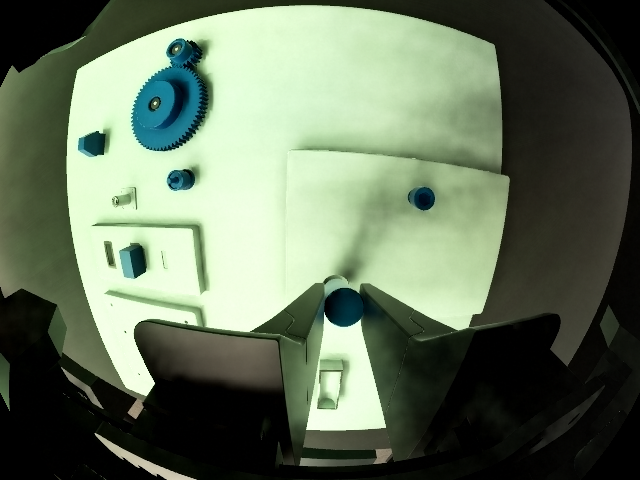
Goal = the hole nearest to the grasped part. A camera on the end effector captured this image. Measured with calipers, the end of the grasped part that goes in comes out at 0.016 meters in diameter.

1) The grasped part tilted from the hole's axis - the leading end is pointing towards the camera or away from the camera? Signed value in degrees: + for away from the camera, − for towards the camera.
20
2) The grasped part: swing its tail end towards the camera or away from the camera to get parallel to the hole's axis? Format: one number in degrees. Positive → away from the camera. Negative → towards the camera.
20
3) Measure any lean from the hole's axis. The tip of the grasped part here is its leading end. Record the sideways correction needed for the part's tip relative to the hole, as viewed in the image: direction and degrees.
Right, 3°
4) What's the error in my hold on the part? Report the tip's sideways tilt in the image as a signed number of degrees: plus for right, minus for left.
-3°
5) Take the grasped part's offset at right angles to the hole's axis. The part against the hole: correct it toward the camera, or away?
away
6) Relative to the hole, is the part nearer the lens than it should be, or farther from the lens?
Nearer
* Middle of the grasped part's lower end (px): (336, 292)
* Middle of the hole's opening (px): (335, 287)
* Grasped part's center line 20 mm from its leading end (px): (338, 296)
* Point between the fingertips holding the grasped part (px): (338, 294)
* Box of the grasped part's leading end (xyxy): [322, 278, 350, 305]
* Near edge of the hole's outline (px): (333, 275)
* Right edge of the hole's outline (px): (348, 285)
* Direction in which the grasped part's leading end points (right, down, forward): [0.01, 0.09, 1.00]
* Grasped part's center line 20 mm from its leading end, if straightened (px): (338, 309)
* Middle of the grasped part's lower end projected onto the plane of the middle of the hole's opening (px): (335, 285)
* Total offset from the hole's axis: 1 mm
